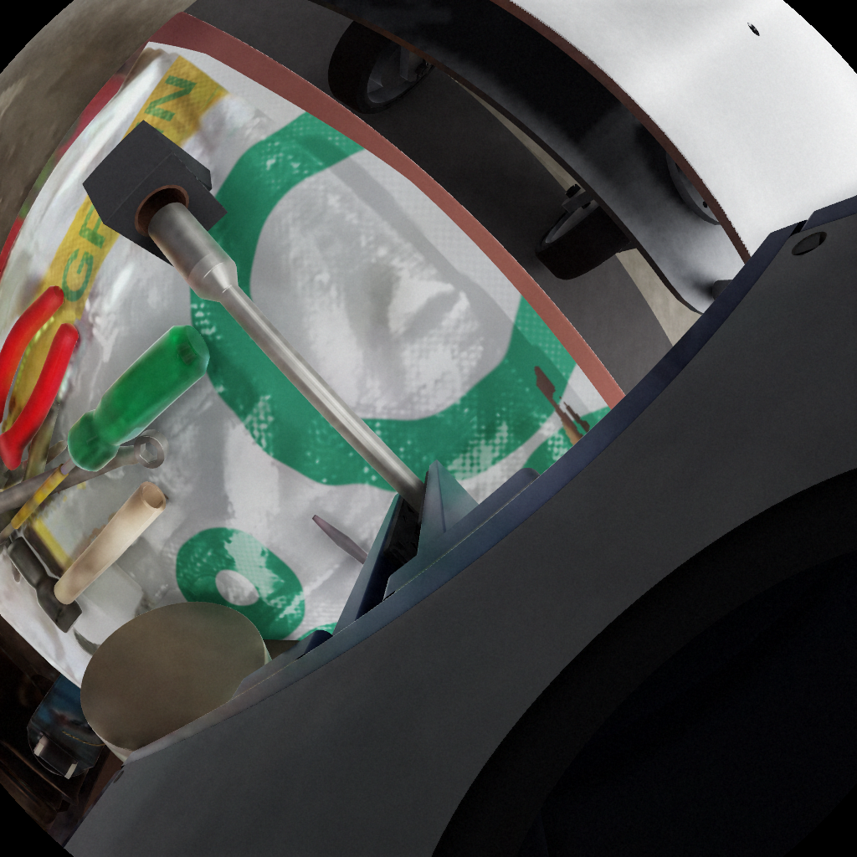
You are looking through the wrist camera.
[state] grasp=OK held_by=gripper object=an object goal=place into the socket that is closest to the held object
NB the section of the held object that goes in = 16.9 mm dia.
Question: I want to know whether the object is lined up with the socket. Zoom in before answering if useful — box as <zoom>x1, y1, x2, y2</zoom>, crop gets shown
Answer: <zoom>90, 150, 280, 340</zoom>
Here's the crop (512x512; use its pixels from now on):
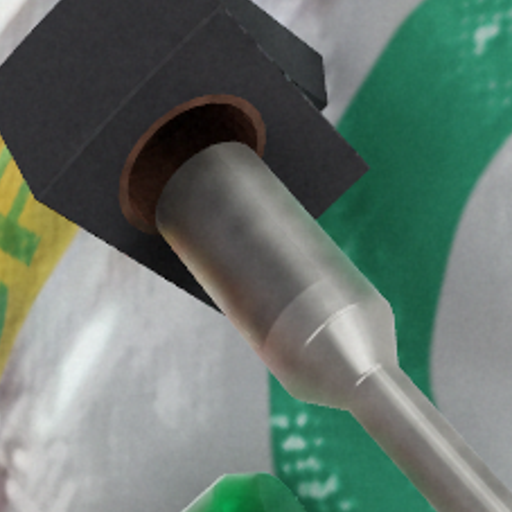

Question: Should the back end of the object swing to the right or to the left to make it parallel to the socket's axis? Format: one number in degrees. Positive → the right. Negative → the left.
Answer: -1

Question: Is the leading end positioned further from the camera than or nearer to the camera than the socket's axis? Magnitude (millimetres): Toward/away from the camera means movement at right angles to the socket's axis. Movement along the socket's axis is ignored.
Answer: 2.7 mm further

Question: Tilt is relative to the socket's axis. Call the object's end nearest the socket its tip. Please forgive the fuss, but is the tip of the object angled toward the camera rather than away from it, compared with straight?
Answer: Yes

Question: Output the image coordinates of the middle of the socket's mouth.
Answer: [193, 166]

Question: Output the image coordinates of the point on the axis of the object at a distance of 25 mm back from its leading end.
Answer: [294, 297]

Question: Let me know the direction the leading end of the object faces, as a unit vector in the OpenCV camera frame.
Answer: [-0.67, -0.72, -0.16]

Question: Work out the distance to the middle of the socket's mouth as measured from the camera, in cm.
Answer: 15.9 cm

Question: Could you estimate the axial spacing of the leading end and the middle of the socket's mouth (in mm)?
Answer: 2.9

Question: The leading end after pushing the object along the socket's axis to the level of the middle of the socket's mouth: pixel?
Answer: [197, 179]
